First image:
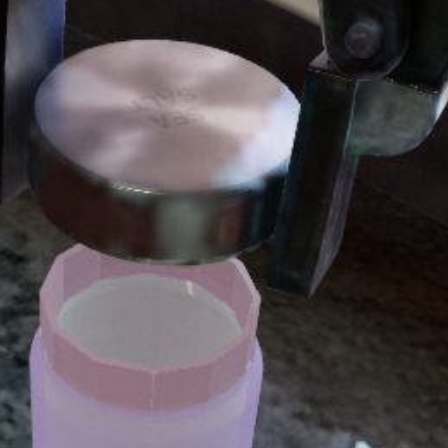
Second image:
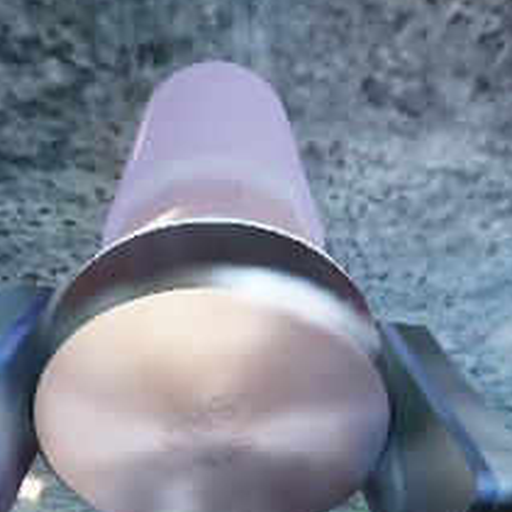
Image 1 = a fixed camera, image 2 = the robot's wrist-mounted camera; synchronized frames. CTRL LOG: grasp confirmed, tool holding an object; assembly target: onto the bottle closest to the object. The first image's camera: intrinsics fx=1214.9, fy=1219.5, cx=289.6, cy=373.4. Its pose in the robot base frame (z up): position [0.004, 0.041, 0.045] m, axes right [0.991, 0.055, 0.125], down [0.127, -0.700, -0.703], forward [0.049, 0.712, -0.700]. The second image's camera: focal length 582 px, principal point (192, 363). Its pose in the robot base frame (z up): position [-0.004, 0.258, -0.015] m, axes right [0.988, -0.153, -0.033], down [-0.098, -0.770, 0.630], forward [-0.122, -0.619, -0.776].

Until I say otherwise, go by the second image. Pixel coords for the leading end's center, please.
(210, 365)
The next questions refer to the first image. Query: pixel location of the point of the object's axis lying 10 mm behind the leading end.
(168, 130)
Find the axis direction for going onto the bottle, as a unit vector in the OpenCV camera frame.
[-0.12, 0.70, 0.70]
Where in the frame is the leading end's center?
(165, 181)
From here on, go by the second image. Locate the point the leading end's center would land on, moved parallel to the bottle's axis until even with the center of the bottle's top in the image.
(211, 285)
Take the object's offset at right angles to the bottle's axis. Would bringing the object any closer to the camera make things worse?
Yes
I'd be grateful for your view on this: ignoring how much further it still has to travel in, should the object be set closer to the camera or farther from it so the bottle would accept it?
farther
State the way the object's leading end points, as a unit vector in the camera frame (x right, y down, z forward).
[0.03, -0.63, 0.78]
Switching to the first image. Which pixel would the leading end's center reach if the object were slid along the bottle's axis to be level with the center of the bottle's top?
(158, 278)
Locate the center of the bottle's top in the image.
(151, 294)
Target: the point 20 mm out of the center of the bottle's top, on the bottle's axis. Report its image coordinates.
(157, 203)
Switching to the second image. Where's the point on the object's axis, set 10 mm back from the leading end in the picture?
(210, 415)
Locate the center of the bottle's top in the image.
(211, 308)
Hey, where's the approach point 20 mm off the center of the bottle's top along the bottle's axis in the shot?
(210, 383)
